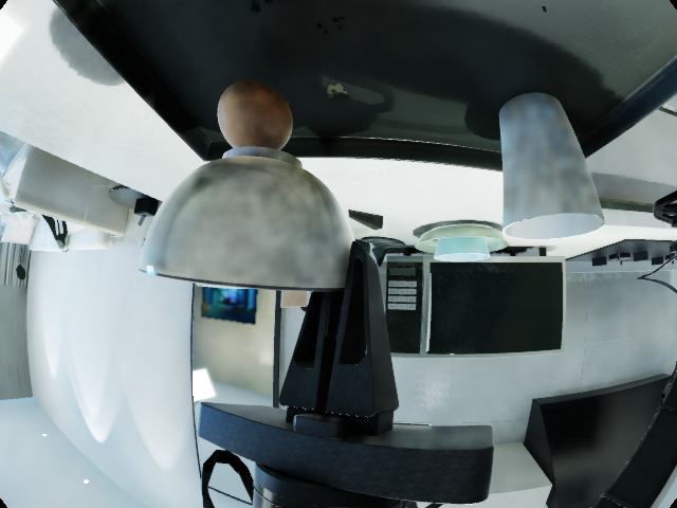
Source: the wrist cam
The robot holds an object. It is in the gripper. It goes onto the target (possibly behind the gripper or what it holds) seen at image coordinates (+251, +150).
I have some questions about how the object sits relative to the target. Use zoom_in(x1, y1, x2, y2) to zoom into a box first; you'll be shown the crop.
zoom_in(150, 80, 370, 300)
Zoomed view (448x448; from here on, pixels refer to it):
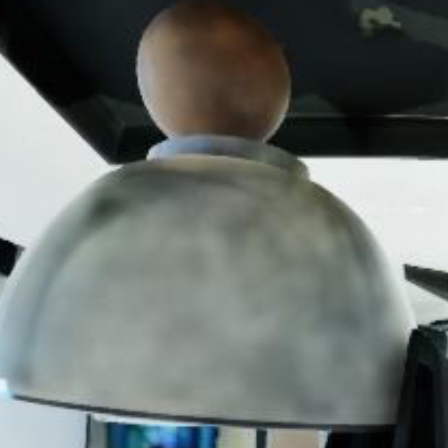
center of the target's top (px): (206, 144)
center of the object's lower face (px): (228, 167)
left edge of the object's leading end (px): (147, 158)
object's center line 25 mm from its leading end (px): (216, 257)
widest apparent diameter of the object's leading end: 164 px
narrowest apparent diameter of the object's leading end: 56 px
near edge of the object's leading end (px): (235, 136)
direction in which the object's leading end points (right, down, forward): [0.08, -1.00, 0.05]
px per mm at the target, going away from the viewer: 1.6
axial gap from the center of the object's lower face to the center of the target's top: 10.0 mm
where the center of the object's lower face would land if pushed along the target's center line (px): (233, 136)
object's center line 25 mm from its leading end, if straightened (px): (216, 254)
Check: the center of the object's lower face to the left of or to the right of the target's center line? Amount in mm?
right, 7.2 mm
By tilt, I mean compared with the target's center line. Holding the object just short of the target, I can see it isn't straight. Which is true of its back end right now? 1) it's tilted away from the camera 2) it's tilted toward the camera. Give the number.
1
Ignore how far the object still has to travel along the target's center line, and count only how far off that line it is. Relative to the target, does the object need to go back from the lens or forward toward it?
Back from the lens, 6.9 mm.
